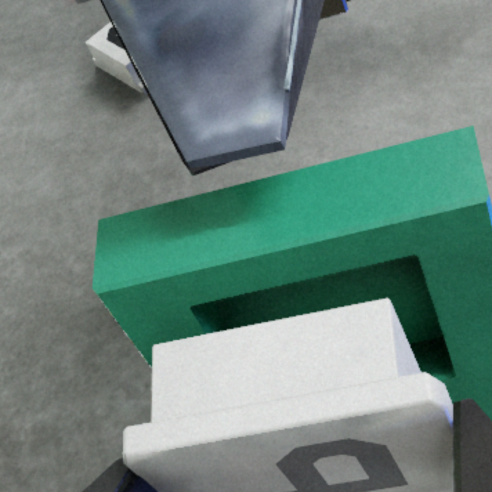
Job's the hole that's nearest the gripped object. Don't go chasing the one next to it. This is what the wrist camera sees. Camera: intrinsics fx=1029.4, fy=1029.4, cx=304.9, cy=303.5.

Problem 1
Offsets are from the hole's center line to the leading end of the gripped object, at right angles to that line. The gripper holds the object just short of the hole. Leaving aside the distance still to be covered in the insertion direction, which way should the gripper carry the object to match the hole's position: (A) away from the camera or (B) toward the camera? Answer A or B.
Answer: A
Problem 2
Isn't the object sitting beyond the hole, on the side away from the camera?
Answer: No
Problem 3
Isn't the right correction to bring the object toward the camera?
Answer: No
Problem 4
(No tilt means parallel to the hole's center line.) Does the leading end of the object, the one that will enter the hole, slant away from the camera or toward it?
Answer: toward
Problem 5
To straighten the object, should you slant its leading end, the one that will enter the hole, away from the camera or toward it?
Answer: away
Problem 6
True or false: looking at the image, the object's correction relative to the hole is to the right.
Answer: True
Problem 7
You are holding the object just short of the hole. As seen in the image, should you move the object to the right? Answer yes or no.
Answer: Yes
